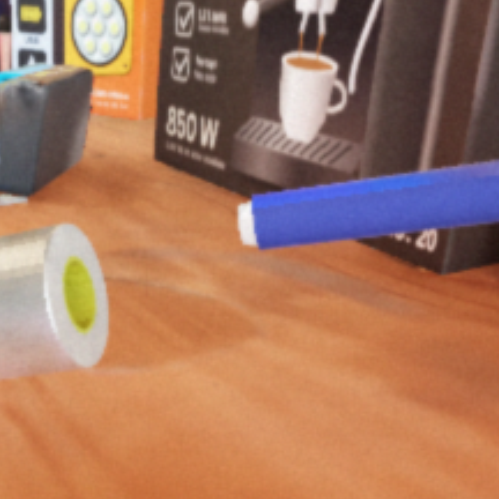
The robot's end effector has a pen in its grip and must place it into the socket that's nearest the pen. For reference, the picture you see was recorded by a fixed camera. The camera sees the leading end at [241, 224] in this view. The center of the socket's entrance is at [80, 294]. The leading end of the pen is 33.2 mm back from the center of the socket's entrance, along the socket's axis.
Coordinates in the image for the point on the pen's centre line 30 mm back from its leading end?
[429, 200]
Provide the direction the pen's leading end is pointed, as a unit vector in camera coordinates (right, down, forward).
[-0.93, 0.11, 0.34]
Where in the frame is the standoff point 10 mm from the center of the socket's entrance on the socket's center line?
[128, 286]
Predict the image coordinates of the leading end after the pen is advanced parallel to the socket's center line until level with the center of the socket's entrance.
[68, 257]
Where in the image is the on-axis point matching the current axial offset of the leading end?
[251, 265]
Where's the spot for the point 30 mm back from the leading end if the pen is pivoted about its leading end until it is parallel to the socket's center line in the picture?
[427, 189]
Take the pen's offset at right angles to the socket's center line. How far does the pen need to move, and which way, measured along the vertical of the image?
7.3 mm toward the bottom
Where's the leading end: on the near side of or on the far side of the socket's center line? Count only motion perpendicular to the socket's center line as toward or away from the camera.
near side
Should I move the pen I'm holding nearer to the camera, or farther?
I should move it farther.
